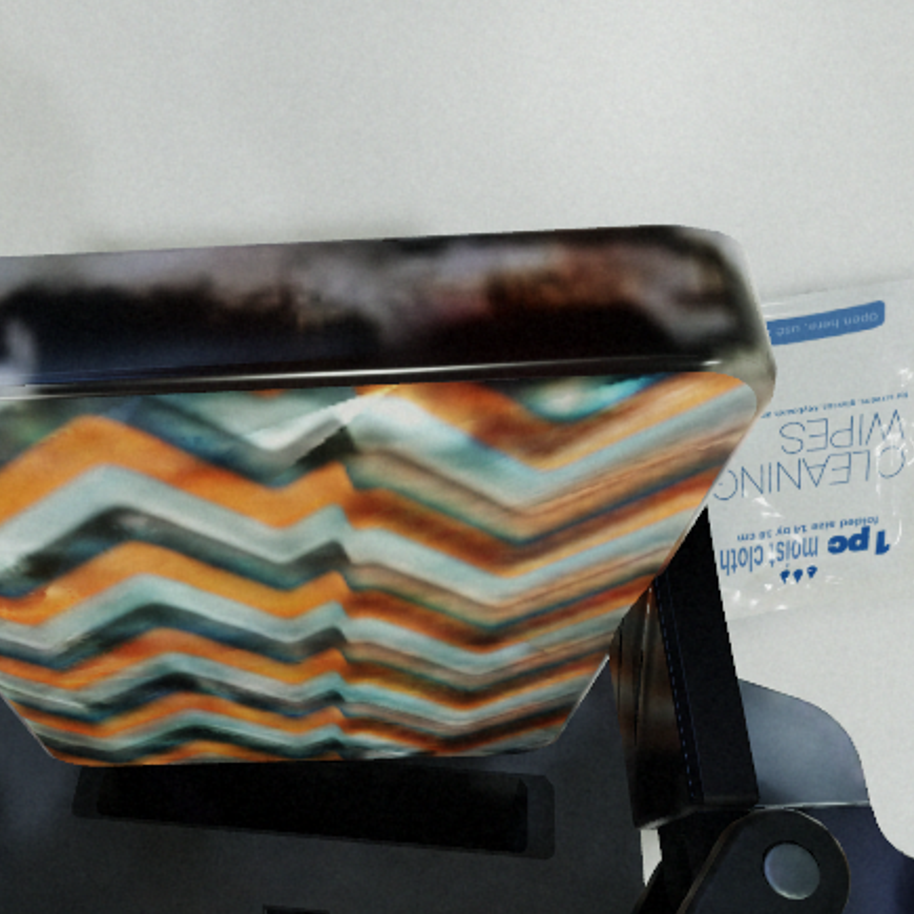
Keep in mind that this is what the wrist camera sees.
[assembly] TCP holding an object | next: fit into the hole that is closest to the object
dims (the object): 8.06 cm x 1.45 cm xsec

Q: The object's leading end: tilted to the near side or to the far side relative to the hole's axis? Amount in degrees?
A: Far side, 12°
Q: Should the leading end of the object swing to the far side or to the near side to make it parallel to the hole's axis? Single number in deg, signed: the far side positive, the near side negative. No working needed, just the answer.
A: -12
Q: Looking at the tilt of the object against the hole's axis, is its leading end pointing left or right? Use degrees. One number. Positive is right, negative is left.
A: -1
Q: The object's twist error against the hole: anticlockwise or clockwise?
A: The twist error is anticlockwise.
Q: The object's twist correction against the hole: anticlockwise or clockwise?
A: The twist correction is clockwise.
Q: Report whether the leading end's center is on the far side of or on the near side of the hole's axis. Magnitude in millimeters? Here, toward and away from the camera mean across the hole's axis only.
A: Near side, 2 mm
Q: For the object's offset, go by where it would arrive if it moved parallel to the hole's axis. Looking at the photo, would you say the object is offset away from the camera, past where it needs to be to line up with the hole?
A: No
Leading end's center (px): (299, 720)
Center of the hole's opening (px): (309, 796)
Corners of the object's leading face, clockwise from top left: (77, 685), (524, 672), (534, 757), (72, 769)
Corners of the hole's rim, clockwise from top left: (110, 745), (527, 778), (528, 853), (94, 814)
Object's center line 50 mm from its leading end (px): (289, 595)
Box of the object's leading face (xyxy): [72, 672, 534, 769]
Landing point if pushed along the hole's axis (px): (309, 808)
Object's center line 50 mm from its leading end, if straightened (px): (278, 524)
